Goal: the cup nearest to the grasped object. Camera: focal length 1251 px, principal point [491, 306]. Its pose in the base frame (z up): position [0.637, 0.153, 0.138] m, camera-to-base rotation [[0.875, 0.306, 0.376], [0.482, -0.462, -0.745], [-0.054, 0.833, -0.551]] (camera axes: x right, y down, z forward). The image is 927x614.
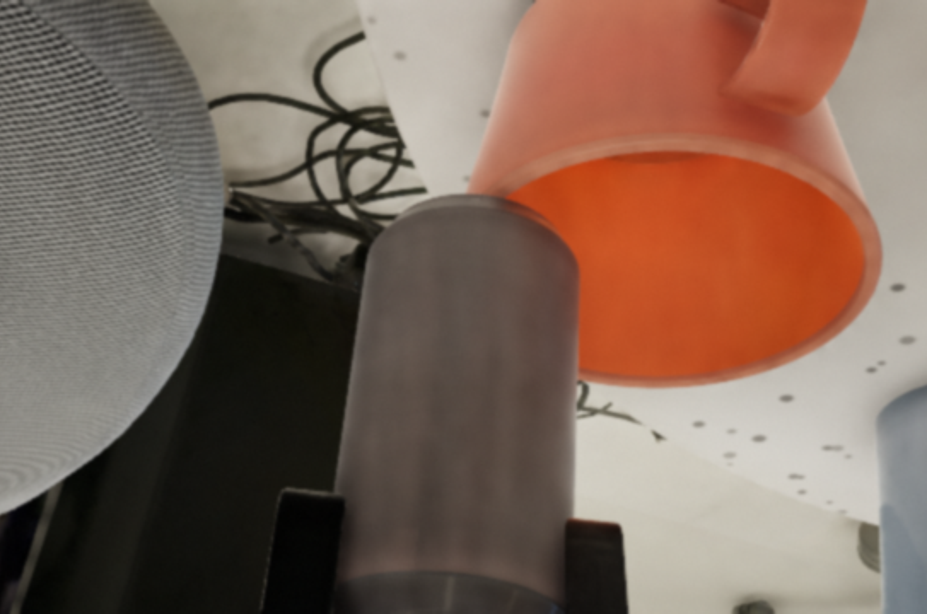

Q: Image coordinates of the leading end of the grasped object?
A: [475, 249]

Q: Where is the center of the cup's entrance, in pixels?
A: [659, 283]

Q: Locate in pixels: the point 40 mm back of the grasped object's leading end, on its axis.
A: [451, 531]

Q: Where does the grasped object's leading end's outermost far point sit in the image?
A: [479, 302]

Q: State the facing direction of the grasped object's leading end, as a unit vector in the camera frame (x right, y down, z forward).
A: [0.06, -0.83, 0.55]

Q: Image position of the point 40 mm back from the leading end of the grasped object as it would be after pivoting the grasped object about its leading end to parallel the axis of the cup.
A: [453, 532]

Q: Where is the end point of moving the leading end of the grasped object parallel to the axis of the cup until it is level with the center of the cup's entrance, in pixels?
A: [475, 248]

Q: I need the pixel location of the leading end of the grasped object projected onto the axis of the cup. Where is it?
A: [659, 284]

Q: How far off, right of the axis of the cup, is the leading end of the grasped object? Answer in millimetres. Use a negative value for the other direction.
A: -25

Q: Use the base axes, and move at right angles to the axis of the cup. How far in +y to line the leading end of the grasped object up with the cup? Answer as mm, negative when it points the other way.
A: 7

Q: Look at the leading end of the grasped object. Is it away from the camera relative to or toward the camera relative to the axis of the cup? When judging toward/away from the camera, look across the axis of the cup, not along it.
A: toward

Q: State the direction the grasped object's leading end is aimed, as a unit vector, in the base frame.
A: [0.01, 0.00, -1.00]

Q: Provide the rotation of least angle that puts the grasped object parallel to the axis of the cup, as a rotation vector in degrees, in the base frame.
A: [0, 0, 0]

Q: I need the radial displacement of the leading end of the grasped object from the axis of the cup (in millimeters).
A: 26 mm

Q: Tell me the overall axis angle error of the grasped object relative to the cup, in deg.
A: 0°
